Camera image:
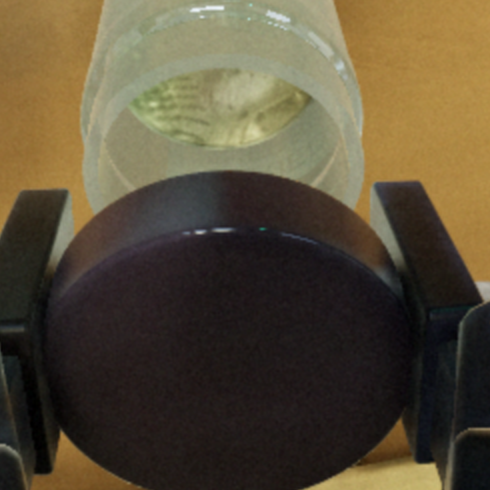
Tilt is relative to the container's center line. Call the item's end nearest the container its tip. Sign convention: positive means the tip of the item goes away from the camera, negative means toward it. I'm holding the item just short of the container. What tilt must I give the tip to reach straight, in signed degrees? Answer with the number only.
-5
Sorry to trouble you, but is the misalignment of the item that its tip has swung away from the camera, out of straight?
Yes
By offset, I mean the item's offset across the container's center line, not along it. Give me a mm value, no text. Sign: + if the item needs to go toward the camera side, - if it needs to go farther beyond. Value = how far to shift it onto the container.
8
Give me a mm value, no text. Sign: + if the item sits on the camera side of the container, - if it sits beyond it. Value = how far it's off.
-8
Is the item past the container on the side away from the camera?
Yes
